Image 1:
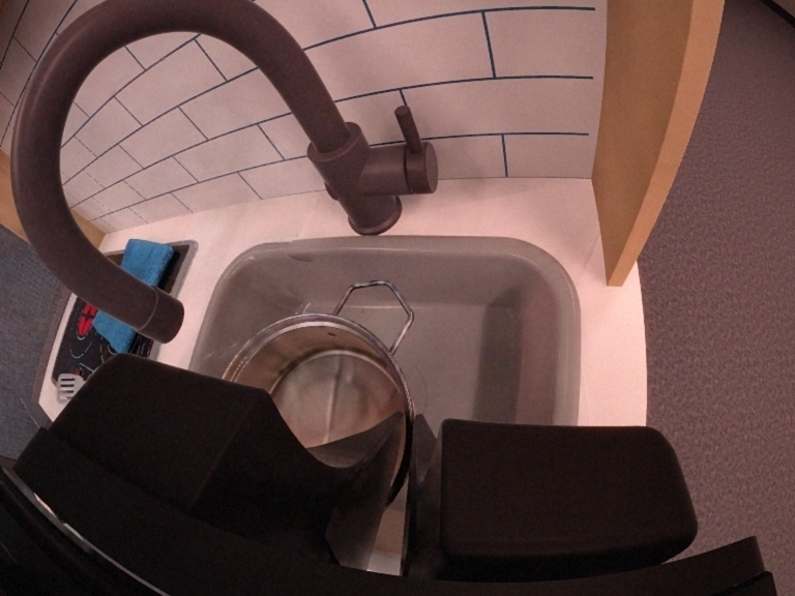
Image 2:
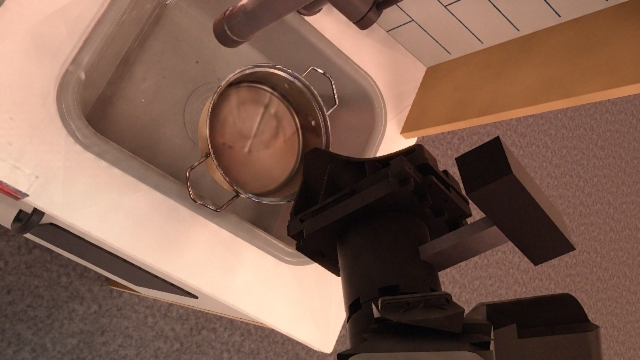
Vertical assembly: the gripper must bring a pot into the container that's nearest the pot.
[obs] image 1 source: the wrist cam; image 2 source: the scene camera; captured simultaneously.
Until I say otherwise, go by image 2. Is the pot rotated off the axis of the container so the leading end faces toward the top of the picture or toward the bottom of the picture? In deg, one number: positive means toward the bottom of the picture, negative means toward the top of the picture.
0
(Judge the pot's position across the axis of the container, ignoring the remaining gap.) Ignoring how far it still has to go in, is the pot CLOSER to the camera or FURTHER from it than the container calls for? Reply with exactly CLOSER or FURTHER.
CLOSER
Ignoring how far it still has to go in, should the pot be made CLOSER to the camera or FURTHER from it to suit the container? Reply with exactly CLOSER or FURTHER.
FURTHER
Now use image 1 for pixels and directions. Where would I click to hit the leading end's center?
(330, 433)
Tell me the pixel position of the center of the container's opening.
(331, 381)
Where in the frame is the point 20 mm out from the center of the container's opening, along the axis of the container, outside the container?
(312, 372)
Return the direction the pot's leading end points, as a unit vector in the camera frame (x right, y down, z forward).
[0.30, 0.42, 0.85]
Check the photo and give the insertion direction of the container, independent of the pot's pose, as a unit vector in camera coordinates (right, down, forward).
[0.30, 0.42, 0.86]
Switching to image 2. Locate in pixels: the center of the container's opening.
(251, 104)
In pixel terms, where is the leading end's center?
(252, 139)
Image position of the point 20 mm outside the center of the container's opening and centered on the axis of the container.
(263, 99)
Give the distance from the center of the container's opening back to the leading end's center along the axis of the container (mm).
8 mm
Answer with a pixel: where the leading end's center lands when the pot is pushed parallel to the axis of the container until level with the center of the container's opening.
(247, 141)
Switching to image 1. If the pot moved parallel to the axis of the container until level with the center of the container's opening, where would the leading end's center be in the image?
(338, 434)
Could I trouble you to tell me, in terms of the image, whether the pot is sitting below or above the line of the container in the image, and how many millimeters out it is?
Below, 25 mm
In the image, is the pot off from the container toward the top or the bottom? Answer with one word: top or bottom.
bottom
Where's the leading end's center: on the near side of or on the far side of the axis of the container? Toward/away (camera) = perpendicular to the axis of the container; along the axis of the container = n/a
Near side
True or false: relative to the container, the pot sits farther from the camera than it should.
False
